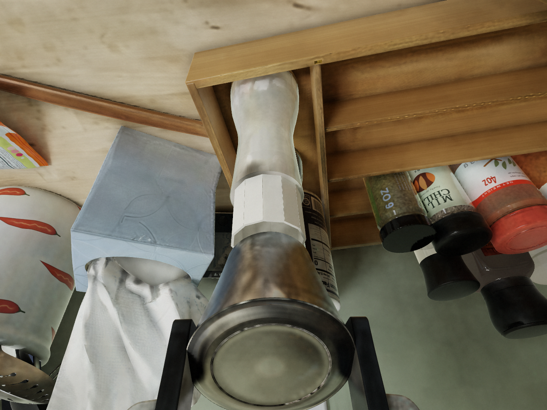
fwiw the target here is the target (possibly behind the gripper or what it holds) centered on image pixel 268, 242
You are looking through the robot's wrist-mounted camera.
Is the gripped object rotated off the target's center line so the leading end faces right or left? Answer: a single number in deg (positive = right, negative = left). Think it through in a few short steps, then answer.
Leading end at x=269, y=268
50 mm back along its center line: x=271, y=343
If it were straight, that would be at x=271, y=367
The difference has a component of 0.1 px right
At about 2.33 px/mm, that's 0.1 / 2.33 = 0.0 mm
Its rear end leans asin(0.0 / 50) = 0° that way
Final answer: 0

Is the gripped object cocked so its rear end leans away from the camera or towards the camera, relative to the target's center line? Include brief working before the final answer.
If it were straight, the gripped object would be seen about 62° from end-on
It's seen about 37° from end-on
Its rear end leans 62 - 37 = 25° towards the camera, so its leading end points away from the camera
Final answer: Towards

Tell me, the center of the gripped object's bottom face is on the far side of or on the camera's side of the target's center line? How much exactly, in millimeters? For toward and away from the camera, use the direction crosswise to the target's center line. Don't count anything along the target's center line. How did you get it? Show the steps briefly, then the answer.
Leading end at x=269, y=268, target at x=268, y=242
Gap along the axis ≈ 11.9 mm
Pushed straight on, it lands at x=268, y=250
Its miss has a component of 7.6 px away from the camera
Scale that way ≈ 0.94 px/mm
Offset = 7.6 / 0.94 = 8.1 mm
Final answer: 8.1 mm to the far side

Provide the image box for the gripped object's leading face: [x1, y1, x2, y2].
[226, 230, 311, 301]

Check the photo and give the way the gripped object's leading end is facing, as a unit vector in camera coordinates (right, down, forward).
[-0.03, -0.42, 0.91]

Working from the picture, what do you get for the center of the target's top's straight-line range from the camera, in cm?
16.9 cm

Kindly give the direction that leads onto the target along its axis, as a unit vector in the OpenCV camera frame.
[-0.04, -0.76, 0.65]

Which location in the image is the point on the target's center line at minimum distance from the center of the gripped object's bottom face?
x=268, y=261
